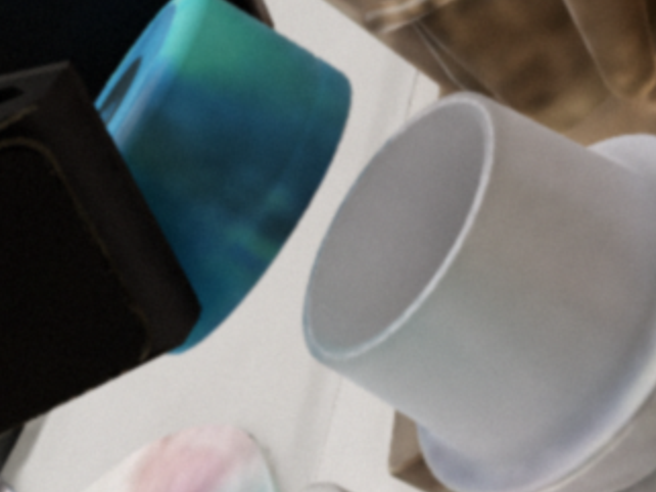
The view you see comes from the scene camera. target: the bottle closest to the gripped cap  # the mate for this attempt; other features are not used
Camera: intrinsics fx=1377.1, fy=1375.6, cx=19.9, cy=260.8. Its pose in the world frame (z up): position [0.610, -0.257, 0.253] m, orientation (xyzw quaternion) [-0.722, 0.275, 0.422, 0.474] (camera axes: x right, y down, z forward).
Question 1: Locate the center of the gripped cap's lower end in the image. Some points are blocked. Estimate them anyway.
[253, 215]

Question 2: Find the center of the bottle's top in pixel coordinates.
[393, 227]

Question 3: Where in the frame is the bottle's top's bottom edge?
[314, 361]

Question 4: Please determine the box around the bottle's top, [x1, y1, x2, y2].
[301, 91, 500, 367]

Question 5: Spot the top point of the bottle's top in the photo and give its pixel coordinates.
[474, 89]

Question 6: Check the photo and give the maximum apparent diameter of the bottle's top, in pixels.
313 px

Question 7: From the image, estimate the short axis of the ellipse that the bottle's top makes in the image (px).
129 px

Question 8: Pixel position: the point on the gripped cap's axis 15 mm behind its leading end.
[118, 132]

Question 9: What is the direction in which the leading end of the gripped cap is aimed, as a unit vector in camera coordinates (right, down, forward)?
[0.85, 0.52, 0.11]

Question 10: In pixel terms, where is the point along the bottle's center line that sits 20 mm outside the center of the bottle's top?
[183, 110]

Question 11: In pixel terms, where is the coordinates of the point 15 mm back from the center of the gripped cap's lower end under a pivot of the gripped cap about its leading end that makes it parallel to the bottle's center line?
[116, 141]

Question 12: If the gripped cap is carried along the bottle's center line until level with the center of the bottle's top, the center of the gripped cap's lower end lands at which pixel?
[290, 236]

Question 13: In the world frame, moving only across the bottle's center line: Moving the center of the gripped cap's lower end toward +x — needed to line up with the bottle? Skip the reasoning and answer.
yes

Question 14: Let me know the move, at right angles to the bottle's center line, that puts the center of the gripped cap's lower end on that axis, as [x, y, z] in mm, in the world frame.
[9.2, -17.6, 0.0]

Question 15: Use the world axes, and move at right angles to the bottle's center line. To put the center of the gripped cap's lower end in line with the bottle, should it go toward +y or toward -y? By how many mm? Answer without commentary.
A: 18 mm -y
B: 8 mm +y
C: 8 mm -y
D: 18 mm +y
A

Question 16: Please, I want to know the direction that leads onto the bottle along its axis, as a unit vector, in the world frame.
[0.00, 0.00, -1.00]

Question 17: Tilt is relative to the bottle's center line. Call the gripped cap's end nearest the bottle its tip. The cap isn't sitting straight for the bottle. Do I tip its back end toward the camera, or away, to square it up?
Toward

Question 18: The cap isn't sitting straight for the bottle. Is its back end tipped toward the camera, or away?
Away

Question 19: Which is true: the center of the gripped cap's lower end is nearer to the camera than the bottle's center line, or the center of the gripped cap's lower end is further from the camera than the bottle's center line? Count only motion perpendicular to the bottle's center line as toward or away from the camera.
further

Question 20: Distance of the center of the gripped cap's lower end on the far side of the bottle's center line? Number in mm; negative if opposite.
19
